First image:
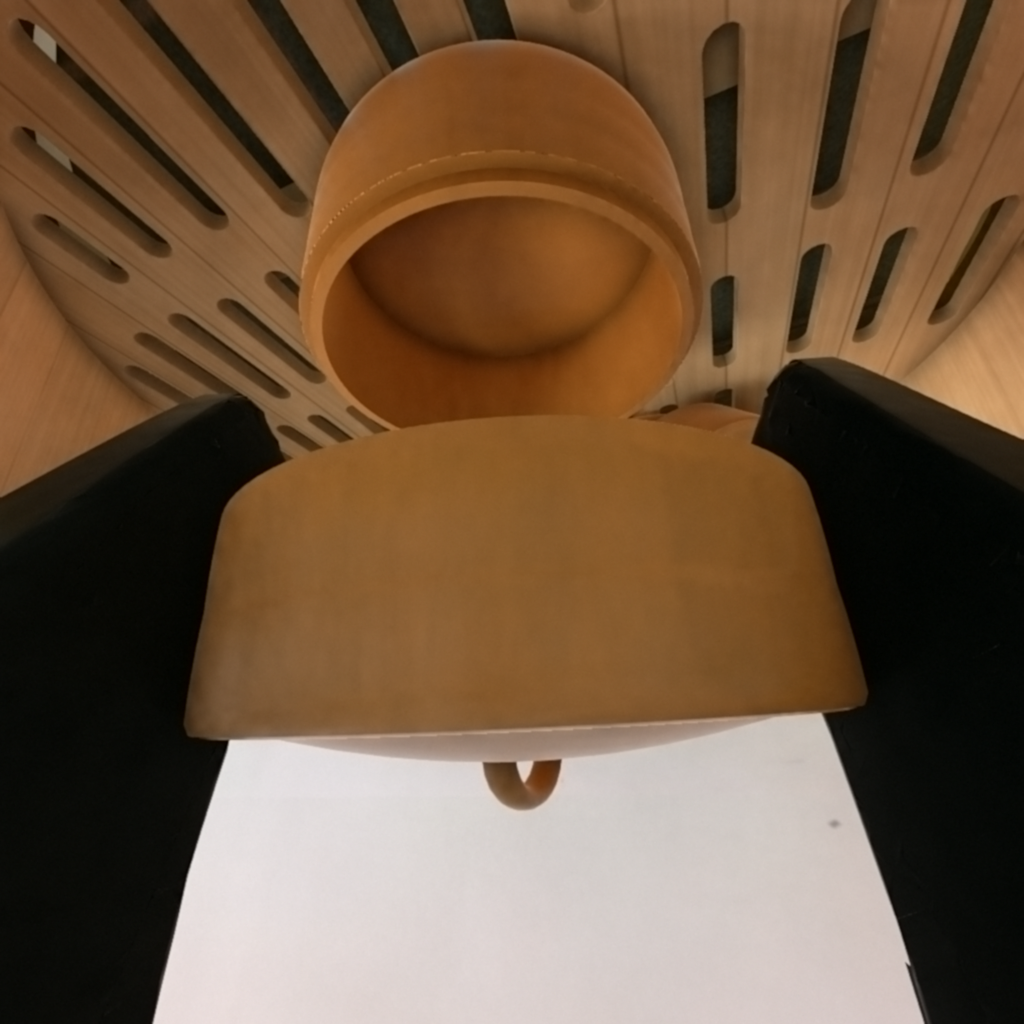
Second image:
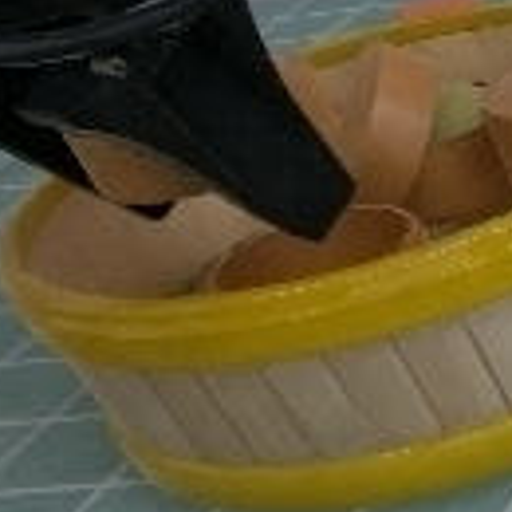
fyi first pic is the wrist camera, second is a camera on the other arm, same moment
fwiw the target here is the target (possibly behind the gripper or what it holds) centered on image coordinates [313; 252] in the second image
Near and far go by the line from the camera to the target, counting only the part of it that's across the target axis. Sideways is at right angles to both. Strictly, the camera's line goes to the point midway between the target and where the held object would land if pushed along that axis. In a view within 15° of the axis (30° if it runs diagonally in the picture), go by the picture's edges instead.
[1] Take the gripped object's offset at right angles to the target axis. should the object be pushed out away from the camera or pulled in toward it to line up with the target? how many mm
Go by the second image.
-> pushed out away from the camera, 3 mm
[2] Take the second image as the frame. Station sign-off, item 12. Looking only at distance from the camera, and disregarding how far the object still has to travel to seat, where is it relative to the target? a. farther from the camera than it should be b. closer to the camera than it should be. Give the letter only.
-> b
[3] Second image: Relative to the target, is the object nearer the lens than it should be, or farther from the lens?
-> Nearer
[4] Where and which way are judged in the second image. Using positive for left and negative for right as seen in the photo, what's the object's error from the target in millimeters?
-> +7 mm
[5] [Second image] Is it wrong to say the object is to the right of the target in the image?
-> Yes
